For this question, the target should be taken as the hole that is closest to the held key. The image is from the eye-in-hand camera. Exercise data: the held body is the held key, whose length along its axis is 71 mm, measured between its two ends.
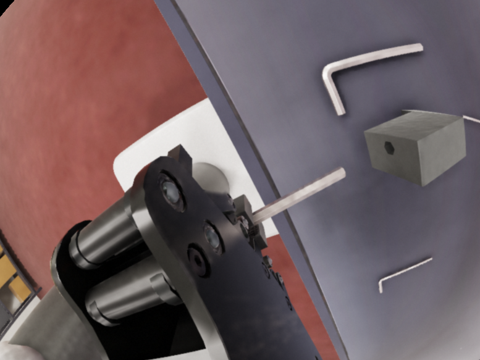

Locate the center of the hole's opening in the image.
[389, 148]
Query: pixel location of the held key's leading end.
[343, 171]
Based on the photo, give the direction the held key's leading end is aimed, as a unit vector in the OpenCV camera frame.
[0.88, -0.47, -0.08]
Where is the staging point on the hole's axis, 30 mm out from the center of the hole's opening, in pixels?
[340, 172]
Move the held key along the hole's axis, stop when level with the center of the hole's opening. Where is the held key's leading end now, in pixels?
[384, 150]
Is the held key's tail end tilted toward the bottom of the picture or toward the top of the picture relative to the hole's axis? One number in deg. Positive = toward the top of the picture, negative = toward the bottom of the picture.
-1
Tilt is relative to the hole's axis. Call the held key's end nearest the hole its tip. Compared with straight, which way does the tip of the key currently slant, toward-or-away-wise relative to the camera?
Toward the camera
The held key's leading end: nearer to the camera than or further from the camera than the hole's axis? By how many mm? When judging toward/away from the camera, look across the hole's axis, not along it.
4.1 mm further
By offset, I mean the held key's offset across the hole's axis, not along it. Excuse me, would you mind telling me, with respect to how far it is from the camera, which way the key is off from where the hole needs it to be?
Too far from the camera
